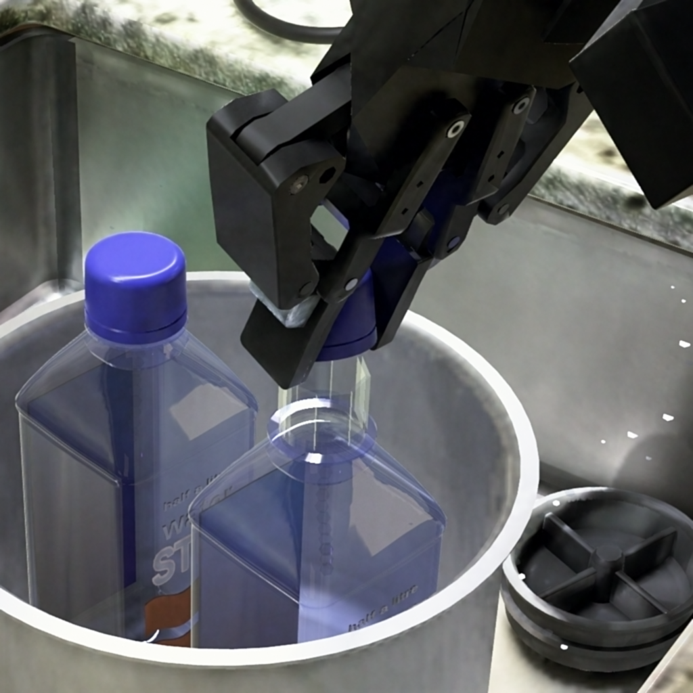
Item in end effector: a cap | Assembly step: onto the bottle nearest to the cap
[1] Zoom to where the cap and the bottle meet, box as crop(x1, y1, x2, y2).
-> crop(260, 270, 420, 430)
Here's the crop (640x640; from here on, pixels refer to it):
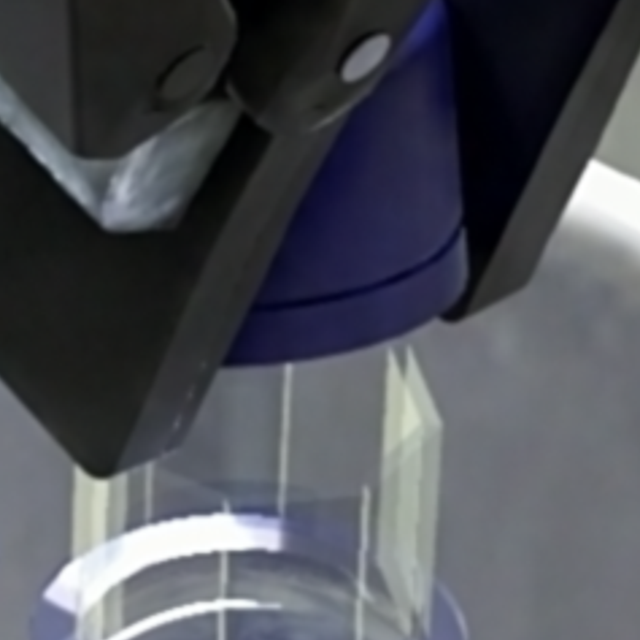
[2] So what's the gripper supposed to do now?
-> Swing the cap's top 6 degrees right and 14 degrees toward the camera, pivoting on its bottom. Shift the cap 1 mm right and 5 mm toward the camera. Then guide it straight on.
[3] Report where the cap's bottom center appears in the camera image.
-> (246, 286)
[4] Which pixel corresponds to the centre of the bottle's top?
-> (259, 401)
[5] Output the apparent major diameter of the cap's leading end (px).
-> 441
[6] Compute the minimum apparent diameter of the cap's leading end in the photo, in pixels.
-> 157
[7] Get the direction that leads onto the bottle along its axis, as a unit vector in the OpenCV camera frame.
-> [-0.04, 0.82, 0.58]
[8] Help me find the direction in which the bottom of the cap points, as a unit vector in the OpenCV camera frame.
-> [0.05, 0.93, 0.36]
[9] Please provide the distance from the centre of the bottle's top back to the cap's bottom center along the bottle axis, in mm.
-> 6
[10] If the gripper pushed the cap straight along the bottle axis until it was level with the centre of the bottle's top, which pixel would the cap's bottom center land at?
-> (242, 356)
